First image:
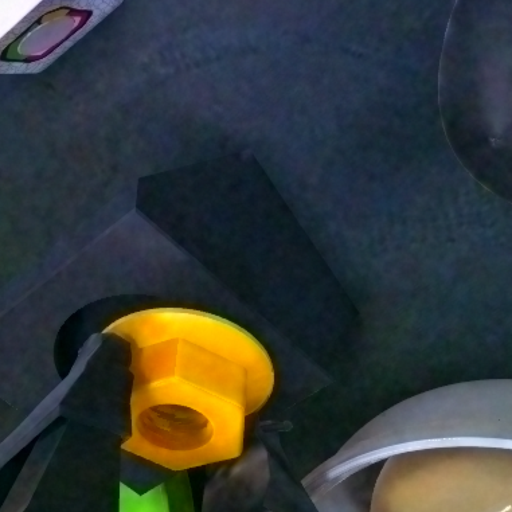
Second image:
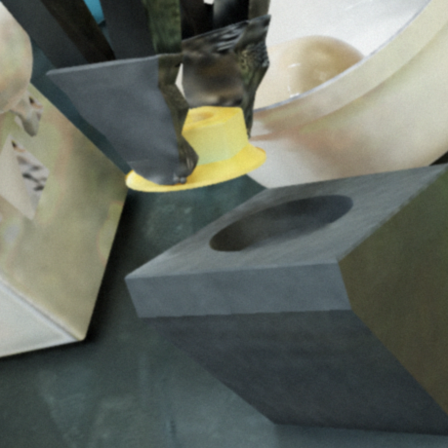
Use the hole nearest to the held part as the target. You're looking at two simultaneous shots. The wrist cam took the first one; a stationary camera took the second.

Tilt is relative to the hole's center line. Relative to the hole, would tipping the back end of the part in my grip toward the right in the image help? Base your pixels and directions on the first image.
Yes
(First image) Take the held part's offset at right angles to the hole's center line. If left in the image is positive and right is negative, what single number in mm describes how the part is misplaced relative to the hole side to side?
-8.9 mm
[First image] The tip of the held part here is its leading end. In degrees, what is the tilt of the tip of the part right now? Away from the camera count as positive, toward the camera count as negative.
-6.5°
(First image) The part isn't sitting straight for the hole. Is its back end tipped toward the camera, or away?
Away
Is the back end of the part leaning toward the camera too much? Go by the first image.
No
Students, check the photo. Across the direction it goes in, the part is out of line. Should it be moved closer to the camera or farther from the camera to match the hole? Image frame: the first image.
Farther
